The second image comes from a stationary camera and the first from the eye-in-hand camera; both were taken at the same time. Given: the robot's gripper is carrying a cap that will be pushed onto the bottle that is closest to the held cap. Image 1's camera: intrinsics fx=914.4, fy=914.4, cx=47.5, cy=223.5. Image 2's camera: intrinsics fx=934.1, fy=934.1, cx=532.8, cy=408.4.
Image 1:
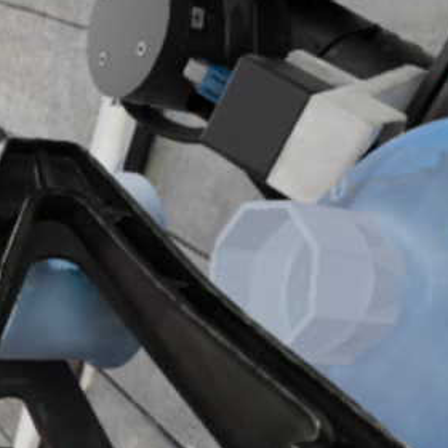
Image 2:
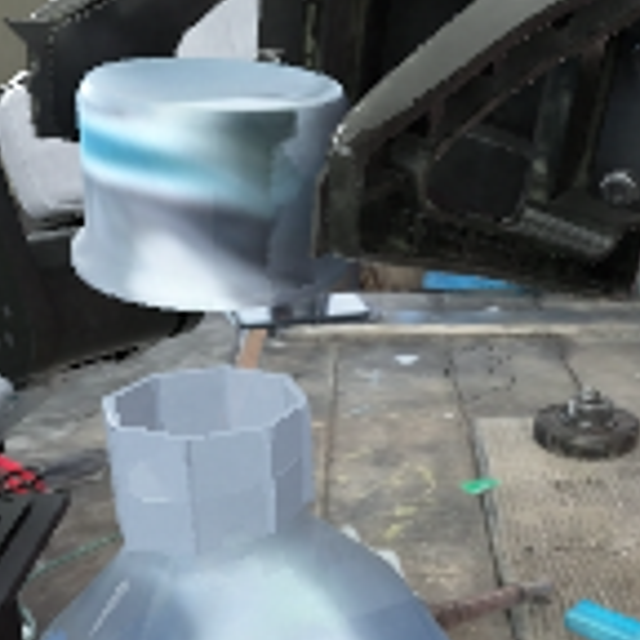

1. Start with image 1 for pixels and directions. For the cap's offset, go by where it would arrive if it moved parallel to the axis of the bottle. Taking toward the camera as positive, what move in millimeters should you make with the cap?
9 mm
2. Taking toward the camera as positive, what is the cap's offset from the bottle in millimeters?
-9 mm
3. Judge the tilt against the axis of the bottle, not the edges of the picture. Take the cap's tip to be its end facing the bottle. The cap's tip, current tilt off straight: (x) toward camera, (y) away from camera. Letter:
x
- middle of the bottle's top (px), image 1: (259,277)
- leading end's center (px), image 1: (116,270)
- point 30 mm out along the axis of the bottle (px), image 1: (111,257)
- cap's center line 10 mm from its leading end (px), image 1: (61,263)
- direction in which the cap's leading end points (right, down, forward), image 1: [0.93, 0.13, 0.36]
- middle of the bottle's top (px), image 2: (205,397)
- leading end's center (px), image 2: (217,255)
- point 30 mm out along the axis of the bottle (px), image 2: (183,184)
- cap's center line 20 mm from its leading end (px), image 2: (205,91)
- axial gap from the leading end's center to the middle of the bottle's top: 23 mm
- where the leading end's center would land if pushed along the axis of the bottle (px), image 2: (232,420)
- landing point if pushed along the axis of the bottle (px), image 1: (222,284)
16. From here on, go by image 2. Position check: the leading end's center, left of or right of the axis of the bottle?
right
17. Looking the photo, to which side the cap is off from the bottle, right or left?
Right
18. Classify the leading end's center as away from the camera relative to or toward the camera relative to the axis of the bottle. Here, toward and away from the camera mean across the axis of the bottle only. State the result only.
toward
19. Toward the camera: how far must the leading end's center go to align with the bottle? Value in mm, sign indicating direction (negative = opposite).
-9
